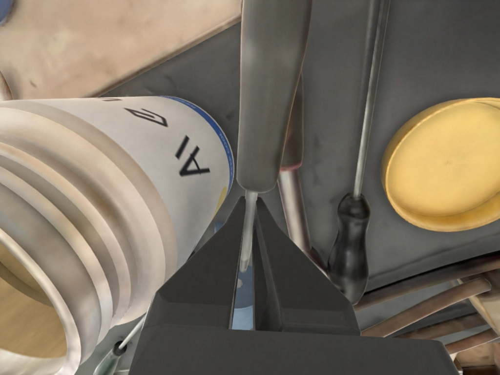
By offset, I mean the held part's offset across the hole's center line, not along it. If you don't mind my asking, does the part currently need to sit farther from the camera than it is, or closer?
closer
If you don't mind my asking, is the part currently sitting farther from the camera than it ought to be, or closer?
farther
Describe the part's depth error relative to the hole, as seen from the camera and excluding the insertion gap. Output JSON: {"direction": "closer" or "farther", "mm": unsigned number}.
{"direction": "farther", "mm": 1.8}
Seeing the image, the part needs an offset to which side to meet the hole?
The left
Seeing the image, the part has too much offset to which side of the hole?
The right
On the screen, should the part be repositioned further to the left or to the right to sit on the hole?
It should be repositioned further to the left.
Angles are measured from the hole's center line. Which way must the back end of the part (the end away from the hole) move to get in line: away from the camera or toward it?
Away from the camera
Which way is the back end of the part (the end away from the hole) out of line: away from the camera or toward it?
Toward it
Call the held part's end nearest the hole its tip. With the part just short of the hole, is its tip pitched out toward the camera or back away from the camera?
Back away from the camera
